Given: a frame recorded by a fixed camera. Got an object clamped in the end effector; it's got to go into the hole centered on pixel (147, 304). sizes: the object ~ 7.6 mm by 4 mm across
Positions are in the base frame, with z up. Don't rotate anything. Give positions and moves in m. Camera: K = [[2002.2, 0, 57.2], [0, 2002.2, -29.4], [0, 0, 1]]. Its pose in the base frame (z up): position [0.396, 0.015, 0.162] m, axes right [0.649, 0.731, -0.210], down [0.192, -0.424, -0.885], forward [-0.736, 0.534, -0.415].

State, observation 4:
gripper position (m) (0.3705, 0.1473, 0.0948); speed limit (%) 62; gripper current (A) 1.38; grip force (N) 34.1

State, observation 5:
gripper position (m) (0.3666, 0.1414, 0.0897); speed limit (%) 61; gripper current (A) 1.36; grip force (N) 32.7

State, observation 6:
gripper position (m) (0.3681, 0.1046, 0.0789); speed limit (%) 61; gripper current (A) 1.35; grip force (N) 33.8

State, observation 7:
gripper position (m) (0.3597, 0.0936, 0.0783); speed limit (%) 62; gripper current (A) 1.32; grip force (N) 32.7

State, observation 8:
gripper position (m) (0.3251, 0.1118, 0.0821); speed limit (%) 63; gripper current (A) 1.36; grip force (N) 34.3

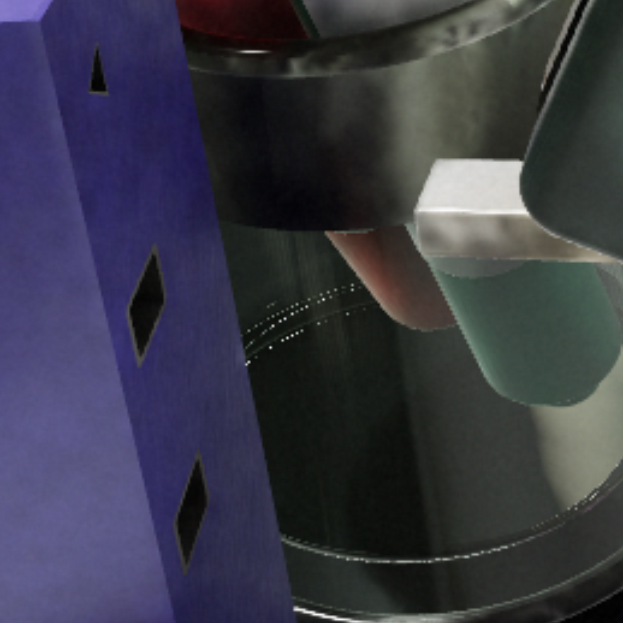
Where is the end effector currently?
(0.3251, 0.1118, 0.0821)
